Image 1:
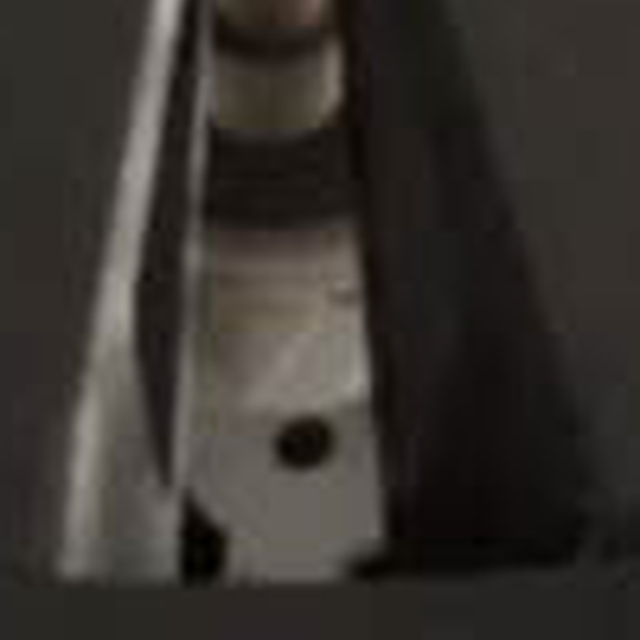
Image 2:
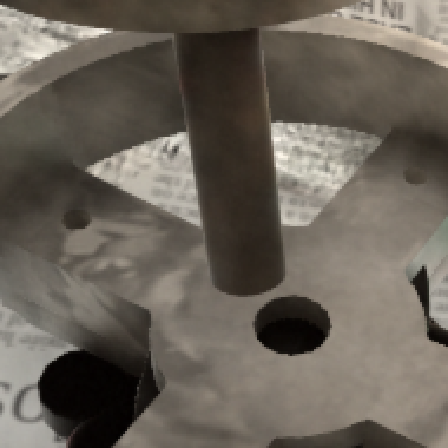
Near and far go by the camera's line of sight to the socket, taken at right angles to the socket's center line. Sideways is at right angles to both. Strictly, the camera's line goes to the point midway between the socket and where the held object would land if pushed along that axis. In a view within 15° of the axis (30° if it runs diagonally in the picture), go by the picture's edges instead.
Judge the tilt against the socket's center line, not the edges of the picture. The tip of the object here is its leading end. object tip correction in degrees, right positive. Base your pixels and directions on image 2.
-6
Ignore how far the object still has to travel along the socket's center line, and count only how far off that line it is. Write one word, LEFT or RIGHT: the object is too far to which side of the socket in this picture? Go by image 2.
LEFT
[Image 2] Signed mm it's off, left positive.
5 mm
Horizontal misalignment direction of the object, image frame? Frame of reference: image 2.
left
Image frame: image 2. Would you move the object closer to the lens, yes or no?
No
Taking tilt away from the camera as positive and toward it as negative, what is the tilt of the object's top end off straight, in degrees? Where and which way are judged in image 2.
+12°
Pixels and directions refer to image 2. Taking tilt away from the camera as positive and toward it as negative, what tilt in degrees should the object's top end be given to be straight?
-12°
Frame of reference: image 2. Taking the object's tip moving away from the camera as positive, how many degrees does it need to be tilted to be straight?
12°
